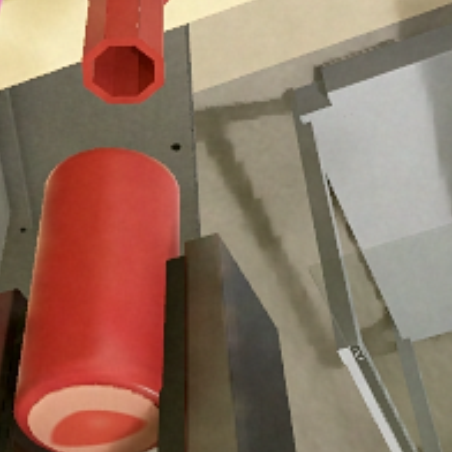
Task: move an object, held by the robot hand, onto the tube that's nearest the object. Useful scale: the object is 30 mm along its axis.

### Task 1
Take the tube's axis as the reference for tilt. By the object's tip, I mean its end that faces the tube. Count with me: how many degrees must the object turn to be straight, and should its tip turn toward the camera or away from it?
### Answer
6 degrees, away from the camera.
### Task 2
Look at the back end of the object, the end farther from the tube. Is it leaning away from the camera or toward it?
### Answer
Away
